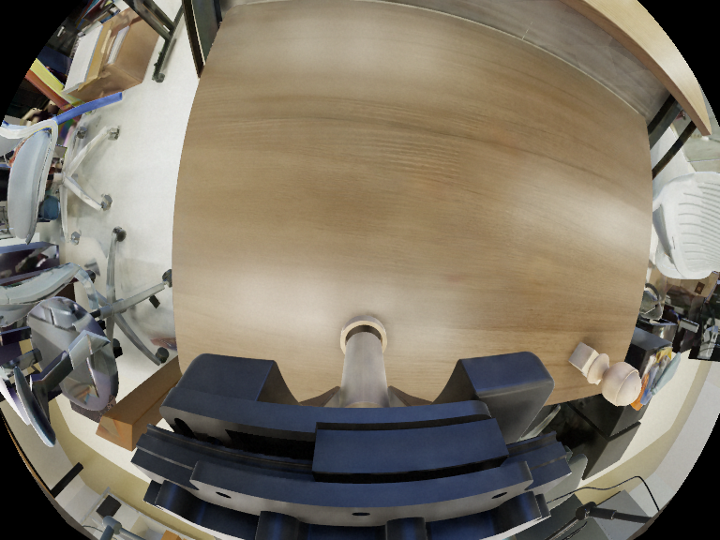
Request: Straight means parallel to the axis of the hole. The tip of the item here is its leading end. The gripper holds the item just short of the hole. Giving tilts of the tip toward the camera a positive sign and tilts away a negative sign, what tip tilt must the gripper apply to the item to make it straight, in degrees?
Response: -2°
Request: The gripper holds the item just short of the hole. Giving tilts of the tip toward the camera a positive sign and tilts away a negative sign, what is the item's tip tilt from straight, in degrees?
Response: +2°
